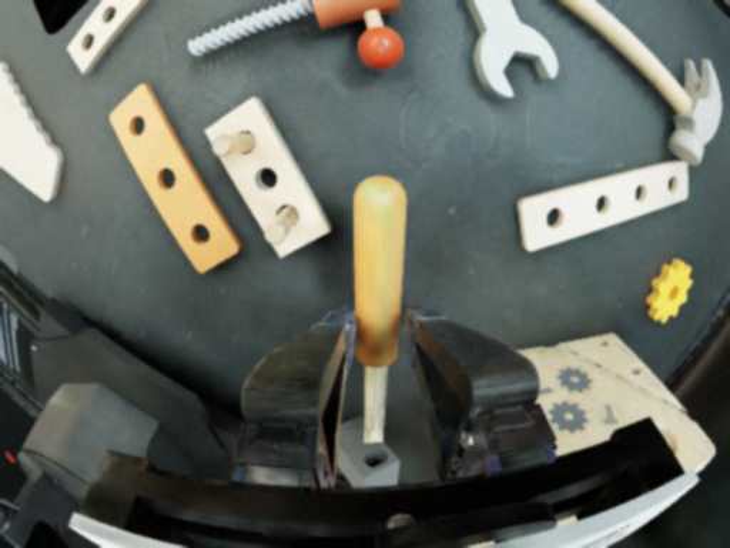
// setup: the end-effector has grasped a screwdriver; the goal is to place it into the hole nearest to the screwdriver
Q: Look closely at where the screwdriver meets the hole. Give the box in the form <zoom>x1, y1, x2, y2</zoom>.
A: <zoom>330, 350, 480, 500</zoom>
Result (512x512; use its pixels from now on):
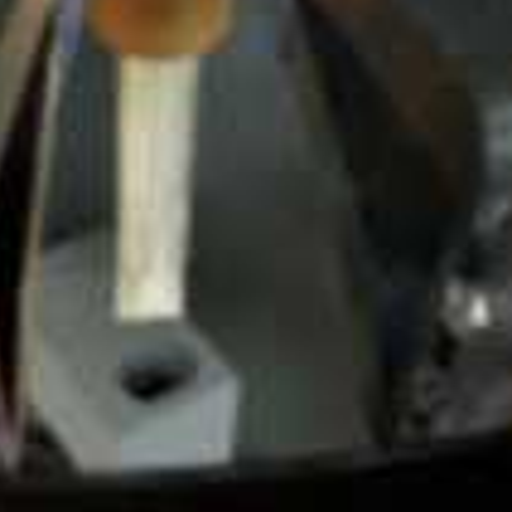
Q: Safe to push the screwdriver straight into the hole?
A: No. Tilt the screwdriver's tail end 4.7° to the far side, pivoting on its leading end. Shift the screwdriver 1.6 mm right and 6.3 mm to the near side. Then guide it straight in.
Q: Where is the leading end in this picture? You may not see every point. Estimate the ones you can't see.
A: [149, 312]
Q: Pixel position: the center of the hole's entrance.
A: [156, 371]
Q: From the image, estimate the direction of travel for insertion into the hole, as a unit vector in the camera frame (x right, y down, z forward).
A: [0.01, 0.92, 0.40]
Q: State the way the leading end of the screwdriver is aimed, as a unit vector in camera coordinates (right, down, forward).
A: [0.00, 0.88, 0.48]
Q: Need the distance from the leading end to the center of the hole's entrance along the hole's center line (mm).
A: 10.8 mm
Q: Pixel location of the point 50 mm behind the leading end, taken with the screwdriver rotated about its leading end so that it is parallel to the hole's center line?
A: [151, 120]
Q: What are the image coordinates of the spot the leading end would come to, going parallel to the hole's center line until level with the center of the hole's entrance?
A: [149, 345]
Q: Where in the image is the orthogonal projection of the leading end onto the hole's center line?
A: [157, 338]
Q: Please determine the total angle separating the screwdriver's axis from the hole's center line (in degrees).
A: 4.7°
